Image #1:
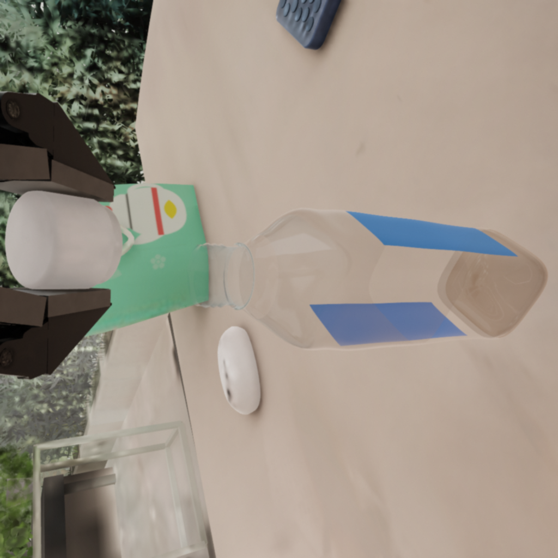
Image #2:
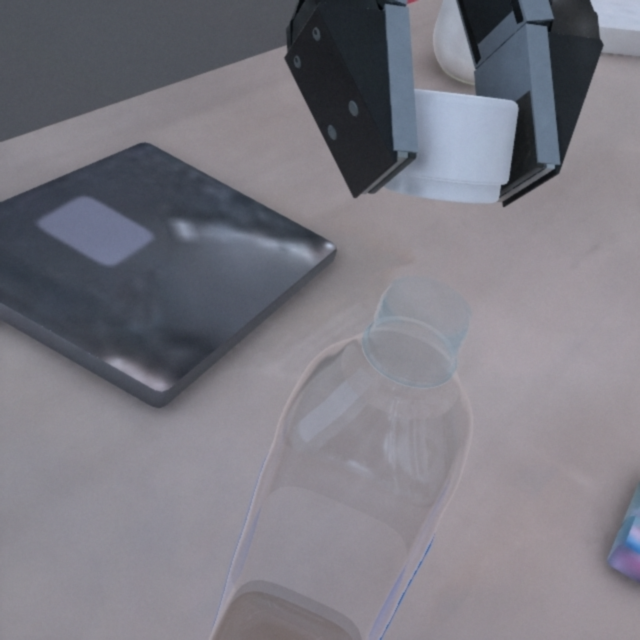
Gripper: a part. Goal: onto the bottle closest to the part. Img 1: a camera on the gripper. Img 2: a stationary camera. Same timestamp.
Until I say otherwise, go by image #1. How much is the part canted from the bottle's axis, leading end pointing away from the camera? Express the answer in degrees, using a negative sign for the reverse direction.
+27
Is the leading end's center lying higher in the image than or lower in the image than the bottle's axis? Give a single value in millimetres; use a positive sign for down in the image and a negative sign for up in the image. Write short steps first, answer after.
Leading end at (97, 244), bottle at (202, 275)
Gap along the axis ≈ 40.3 mm
Pushed straight on, it lands at (202, 250)
Its miss has a component of 24.8 px up in the image
Scale that way ≈ 2.43 px/mm
Offset = 24.8 / 2.43 = 10.2 mm
Answer: -10.2
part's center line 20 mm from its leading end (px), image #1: (42, 240)
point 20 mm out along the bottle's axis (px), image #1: (153, 274)
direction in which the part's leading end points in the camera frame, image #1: [0.54, 0.00, 0.84]
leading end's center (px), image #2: (440, 193)
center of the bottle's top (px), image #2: (426, 310)
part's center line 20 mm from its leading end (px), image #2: (451, 112)
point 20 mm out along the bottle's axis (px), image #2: (449, 255)
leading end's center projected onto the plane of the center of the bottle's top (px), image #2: (394, 311)
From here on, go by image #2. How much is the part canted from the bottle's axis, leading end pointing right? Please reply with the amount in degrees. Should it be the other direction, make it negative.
+14
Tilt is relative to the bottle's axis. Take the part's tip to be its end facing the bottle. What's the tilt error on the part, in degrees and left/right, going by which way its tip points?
14° right
